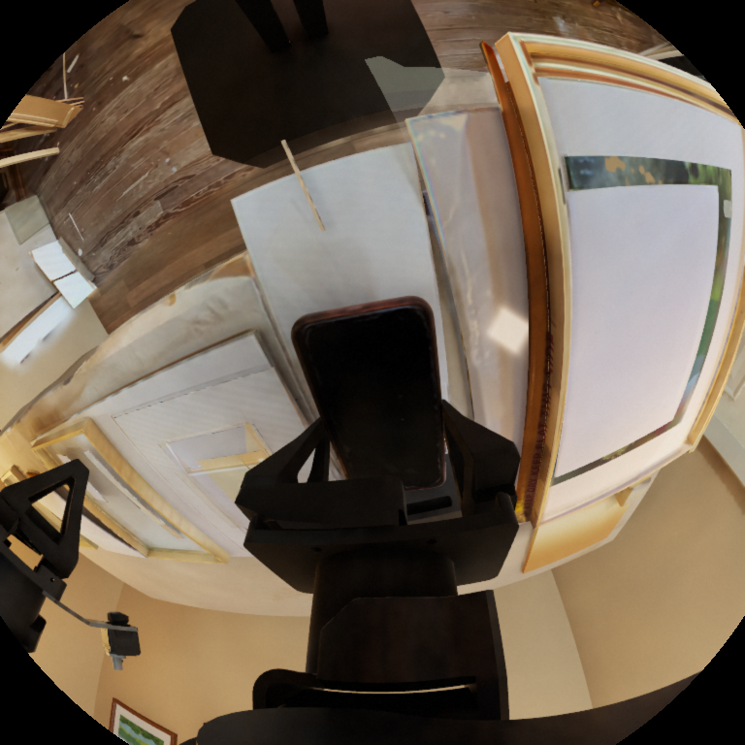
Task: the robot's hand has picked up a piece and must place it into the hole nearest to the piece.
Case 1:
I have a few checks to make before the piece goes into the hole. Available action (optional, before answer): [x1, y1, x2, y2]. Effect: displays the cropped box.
[260, 260, 570, 570]
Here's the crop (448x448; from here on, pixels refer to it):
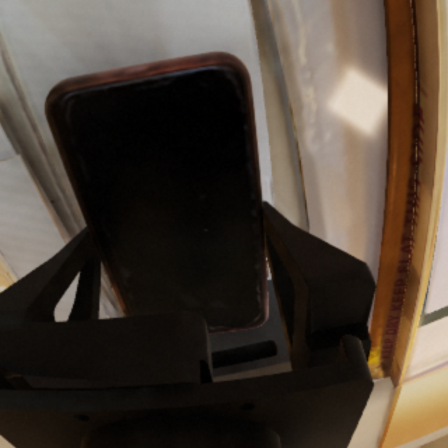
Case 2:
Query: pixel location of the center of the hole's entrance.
[210, 360]
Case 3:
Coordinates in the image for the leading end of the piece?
[201, 330]
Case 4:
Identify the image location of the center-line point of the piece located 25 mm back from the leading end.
[194, 302]
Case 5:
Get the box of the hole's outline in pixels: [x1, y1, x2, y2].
[146, 340, 277, 378]
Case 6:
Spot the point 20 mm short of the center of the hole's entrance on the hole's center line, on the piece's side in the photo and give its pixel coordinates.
[203, 343]
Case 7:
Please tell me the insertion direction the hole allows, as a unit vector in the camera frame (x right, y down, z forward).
[0.27, 0.80, 0.53]
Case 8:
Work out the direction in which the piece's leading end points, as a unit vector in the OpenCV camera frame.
[0.20, 0.82, 0.54]
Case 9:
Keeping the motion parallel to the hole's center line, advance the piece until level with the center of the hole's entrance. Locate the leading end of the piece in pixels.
[208, 348]
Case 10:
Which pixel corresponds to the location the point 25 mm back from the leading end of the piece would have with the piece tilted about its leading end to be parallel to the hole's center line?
[190, 303]
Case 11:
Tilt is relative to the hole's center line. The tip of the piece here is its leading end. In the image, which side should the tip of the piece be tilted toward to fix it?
Right
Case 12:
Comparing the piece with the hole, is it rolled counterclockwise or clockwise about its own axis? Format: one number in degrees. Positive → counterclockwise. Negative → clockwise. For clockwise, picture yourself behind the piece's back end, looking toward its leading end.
-3
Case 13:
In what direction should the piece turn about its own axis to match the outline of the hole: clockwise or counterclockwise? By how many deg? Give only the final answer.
3° counterclockwise
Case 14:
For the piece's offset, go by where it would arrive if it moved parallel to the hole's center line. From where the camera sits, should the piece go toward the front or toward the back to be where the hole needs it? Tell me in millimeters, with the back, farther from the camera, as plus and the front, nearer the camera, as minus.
-8.7 mm
